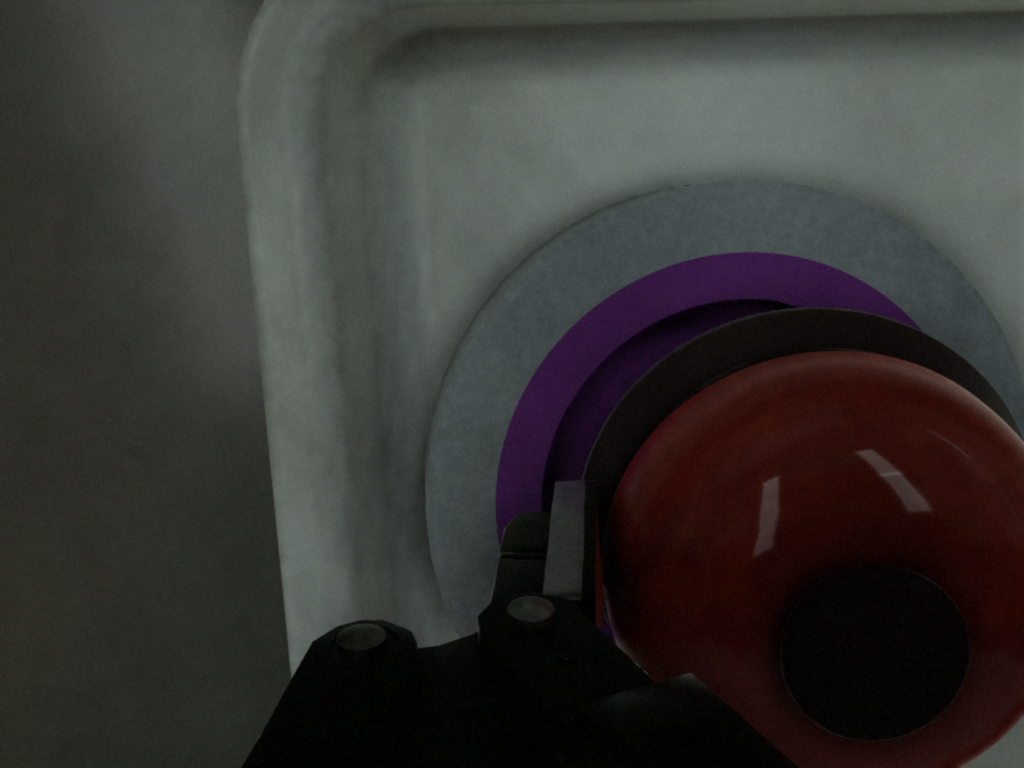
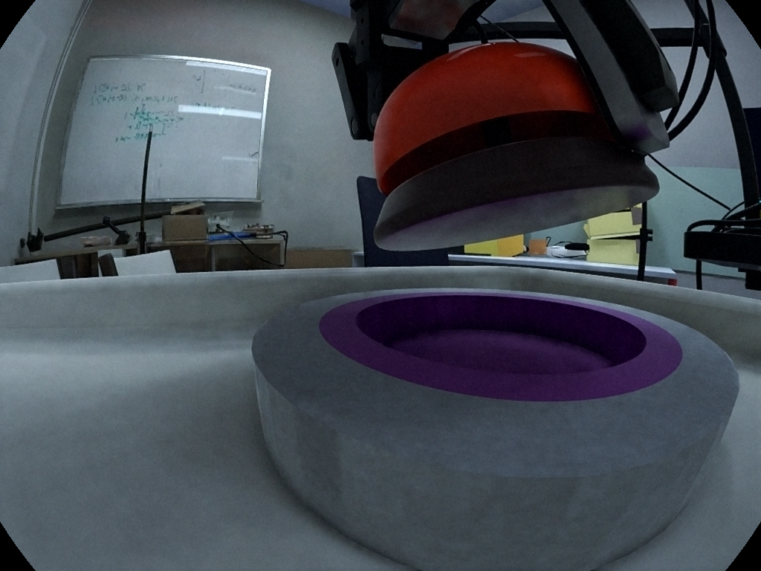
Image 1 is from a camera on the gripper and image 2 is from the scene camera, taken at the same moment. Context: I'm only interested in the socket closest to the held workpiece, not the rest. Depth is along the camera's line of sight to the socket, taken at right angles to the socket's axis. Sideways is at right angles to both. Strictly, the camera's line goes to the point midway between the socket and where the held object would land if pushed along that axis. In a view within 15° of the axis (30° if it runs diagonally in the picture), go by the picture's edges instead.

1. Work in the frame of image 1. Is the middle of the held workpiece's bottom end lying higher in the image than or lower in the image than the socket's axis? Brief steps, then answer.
Leading end at (797,519), socket at (739,498)
Gap along the axis ≈ 22.7 mm
Pushed straight in, it lands at (752,484)
Its miss has a component of 13.1 px up in the image
Scale that way ≈ 5.27 px/mm
Offset = 13.1 / 5.27 = 2.5 mm
Final answer: higher

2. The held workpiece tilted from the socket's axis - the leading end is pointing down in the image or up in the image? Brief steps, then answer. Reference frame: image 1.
Leading end at (797,519)
30 mm back along its center line: (841,609)
If it were straight, that would be at (880,583)
The difference has a component of 25.5 px down in the image
At about 7.11 px/mm, that's 25.5 / 7.11 = 3.6 mm
Its rear end leans asin(3.6 / 30) = 7° that way, so its leading end points up in the image
Final answer: up

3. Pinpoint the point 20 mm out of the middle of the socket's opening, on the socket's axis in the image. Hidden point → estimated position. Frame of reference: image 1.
(777,530)

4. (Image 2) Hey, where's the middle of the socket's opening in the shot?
(500,317)

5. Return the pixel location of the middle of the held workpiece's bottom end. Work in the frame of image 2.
(518,226)

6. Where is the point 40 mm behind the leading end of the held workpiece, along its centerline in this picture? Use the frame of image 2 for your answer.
(480,87)

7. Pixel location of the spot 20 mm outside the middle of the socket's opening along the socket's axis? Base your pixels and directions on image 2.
(504,237)

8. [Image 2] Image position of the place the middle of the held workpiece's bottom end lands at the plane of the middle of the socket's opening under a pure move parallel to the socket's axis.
(513,318)

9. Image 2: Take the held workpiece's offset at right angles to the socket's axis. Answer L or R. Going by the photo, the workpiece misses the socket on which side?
R

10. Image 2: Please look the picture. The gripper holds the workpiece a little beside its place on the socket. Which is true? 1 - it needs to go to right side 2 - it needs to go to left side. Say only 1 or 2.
2
